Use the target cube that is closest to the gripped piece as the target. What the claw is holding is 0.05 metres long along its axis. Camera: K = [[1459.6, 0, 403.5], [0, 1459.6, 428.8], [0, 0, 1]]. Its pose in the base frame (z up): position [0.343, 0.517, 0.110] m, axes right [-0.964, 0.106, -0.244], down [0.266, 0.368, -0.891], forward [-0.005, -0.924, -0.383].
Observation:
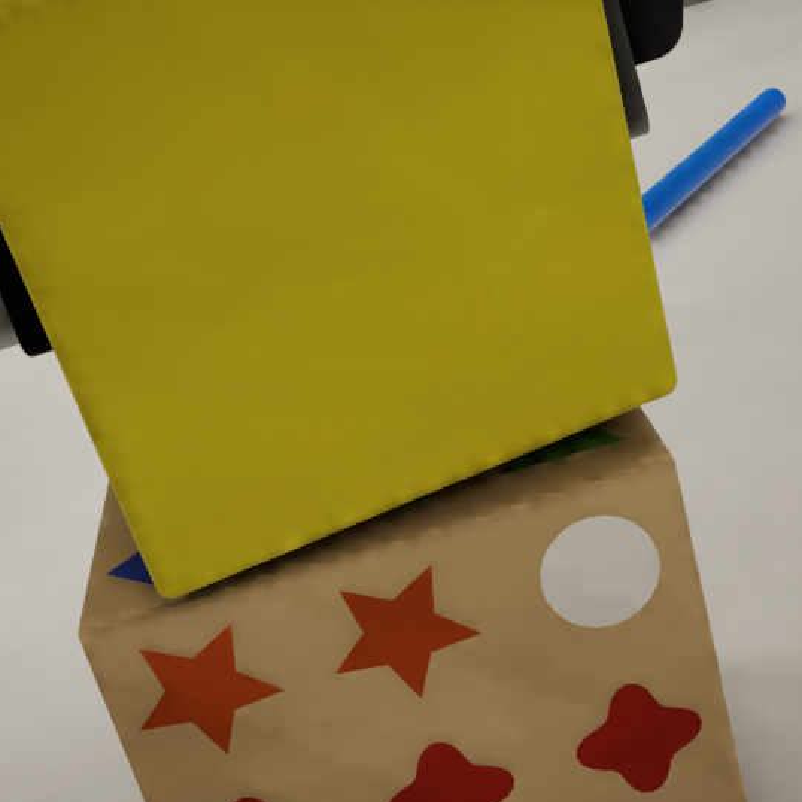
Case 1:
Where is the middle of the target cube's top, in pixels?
(355, 424)
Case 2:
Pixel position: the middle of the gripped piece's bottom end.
(353, 392)
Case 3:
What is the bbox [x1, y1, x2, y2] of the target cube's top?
[72, 282, 684, 623]
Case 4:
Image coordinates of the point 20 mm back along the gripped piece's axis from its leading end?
(295, 211)
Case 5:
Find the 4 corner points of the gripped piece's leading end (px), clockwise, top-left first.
(91, 391), (487, 238), (686, 393), (164, 610)
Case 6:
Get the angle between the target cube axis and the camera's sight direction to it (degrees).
68
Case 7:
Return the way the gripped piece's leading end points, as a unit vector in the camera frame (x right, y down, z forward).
[0.26, 0.84, 0.47]
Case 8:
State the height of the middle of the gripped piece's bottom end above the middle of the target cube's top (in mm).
4
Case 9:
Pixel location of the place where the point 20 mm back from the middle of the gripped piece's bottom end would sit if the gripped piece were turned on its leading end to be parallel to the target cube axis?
(300, 204)
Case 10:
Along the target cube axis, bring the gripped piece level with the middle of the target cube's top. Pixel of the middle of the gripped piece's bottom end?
(363, 425)
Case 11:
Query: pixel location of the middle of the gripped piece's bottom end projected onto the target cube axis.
(346, 391)
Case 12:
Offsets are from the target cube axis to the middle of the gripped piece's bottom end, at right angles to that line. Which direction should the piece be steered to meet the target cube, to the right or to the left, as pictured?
It should be steered to the left.
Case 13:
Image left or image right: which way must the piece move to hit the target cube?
Image left
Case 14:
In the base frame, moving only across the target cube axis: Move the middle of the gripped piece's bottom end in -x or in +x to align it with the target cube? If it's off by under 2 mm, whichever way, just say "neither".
neither
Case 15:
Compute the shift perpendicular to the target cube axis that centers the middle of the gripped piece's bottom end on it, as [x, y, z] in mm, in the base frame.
[0.7, -0.8, 0.0]
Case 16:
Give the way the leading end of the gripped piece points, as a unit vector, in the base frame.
[-0.03, -0.10, -0.99]
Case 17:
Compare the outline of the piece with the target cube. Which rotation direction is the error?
Counterclockwise
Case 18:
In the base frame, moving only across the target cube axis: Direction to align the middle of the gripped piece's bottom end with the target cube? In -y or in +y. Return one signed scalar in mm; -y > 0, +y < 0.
+1
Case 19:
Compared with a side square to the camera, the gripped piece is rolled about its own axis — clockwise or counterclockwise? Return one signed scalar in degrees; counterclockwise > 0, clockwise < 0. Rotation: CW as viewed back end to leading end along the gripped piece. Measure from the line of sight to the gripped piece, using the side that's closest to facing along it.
+9
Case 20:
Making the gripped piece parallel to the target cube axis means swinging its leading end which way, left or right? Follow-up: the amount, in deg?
2 deg left
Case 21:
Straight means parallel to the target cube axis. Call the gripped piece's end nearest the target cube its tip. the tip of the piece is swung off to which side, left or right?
right
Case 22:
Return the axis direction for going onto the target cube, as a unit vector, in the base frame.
[0.00, 0.00, -1.00]
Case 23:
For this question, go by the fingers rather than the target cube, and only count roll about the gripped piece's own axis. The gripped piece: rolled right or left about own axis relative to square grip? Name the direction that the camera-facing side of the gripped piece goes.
right
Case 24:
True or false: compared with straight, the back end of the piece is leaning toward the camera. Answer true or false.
true
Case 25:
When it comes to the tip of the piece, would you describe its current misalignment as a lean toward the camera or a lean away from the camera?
Away
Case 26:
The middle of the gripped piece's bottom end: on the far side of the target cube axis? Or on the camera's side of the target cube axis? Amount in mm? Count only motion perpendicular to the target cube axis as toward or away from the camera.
1 mm to the camera's side
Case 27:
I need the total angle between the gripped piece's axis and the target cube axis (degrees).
6
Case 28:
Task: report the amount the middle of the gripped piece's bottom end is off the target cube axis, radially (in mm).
1
